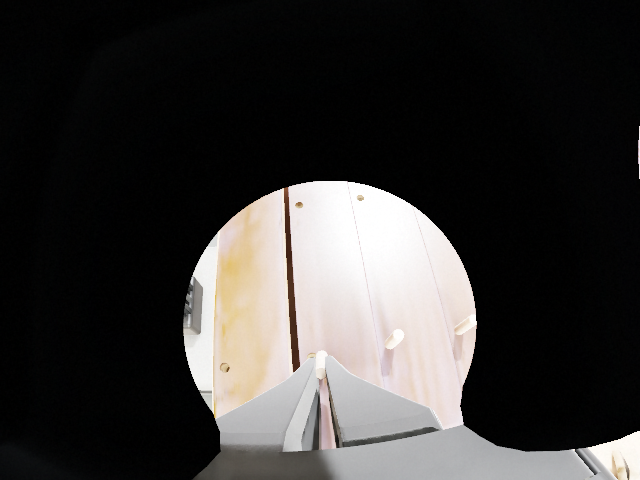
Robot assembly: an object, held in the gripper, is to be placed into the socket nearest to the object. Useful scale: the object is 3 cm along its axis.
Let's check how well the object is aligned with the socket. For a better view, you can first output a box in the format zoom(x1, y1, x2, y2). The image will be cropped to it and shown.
zoom(280, 290, 380, 390)
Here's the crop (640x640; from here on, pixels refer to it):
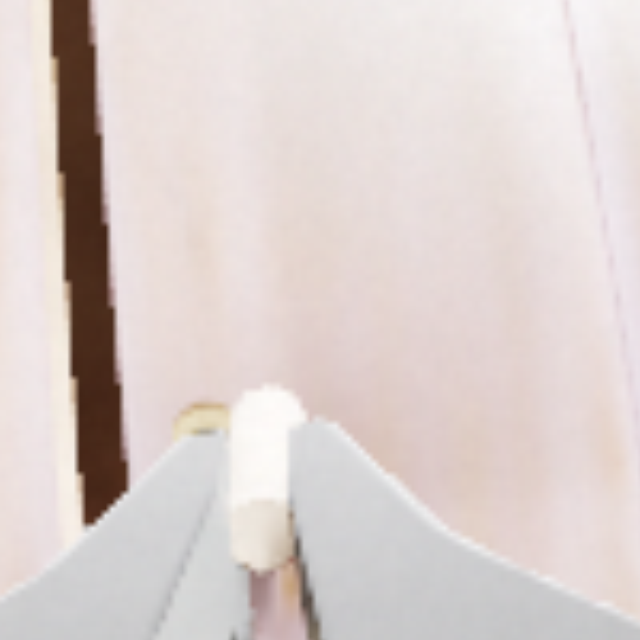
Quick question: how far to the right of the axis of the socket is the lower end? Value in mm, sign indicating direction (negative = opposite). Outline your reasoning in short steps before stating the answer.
Lower end at (268, 420), socket at (206, 433)
Gap along the axis ≈ 4.1 mm
Pushed straight in, it lands at (267, 429)
Its miss has a component of 61.2 px to the right
Scale that way ≈ 12.89 px/mm
Offset = 61.2 / 12.89 = 4.7 mm
Answer: 4.7
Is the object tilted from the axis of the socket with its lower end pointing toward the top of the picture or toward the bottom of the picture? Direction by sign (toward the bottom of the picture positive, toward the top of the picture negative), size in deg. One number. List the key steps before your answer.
Lower end at (268, 420)
30 mm back along its center line: (262, 533)
If it were straight, that would be at (272, 335)
The difference has a component of 190.4 px toward the bottom of the picture
At about 15.75 px/mm, that's 190.4 / 15.75 = 12.1 mm
Its top leans asin(12.1 / 30) = 24° that way, so its lower end points toward the top of the picture
Answer: -24
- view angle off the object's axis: 14°
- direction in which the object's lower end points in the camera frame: [0.02, 0.14, 0.99]
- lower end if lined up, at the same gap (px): (205, 424)
